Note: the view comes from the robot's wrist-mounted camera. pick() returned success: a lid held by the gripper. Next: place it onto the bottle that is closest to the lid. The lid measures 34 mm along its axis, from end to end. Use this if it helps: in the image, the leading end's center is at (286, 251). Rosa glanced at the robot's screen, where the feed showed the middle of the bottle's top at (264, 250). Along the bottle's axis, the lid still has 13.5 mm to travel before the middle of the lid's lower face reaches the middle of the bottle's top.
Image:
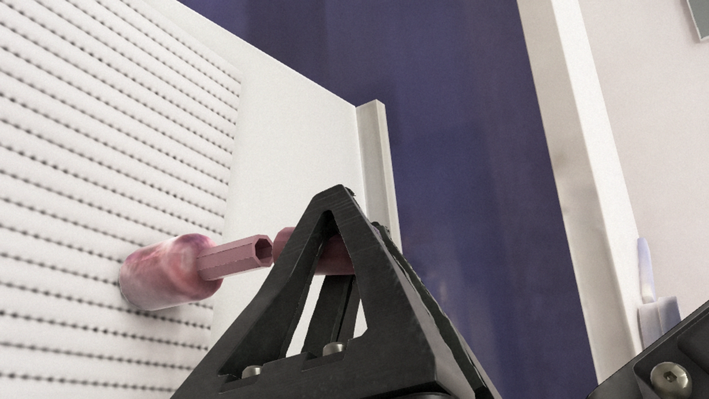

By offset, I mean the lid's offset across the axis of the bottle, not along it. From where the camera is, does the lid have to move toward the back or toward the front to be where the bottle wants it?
back
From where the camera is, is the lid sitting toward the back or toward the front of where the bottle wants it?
front
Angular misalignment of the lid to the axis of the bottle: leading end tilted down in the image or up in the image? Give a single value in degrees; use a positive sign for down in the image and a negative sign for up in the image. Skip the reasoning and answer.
-9
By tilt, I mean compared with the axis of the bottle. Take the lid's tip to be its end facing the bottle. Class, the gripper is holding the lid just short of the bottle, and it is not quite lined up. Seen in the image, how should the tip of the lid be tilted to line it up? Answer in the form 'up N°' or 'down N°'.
down 9°
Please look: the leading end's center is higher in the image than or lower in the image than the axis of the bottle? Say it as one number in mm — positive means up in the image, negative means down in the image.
-2
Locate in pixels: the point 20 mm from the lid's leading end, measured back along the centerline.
(335, 250)
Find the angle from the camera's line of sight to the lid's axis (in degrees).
49 deg
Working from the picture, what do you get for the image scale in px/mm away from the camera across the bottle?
1.9
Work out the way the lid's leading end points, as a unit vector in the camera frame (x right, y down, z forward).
[-0.84, 0.07, 0.54]
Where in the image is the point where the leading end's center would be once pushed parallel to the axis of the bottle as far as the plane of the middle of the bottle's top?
(257, 258)
